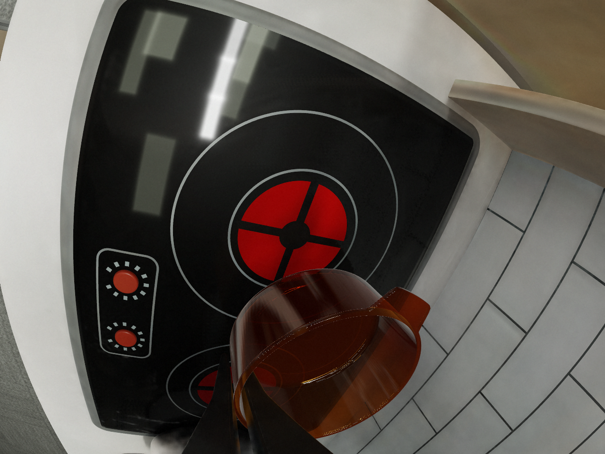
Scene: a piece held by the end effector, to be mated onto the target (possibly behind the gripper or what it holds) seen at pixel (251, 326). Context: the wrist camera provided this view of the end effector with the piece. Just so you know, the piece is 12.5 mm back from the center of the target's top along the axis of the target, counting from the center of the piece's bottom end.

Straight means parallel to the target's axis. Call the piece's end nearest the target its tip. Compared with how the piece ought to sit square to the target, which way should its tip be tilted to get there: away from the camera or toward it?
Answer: Toward it
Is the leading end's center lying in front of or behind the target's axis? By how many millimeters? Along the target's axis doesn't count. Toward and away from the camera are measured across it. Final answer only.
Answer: 6.1 mm behind
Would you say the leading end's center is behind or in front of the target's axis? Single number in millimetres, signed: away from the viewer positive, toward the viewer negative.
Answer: 6.1
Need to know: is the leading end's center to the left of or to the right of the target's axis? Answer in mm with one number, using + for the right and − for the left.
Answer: 26.3
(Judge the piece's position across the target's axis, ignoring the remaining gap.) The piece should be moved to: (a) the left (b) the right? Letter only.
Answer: a
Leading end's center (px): (307,333)
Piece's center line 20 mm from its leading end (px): (321,360)
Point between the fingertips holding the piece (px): (234,363)
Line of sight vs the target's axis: 46°
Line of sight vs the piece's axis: 46°
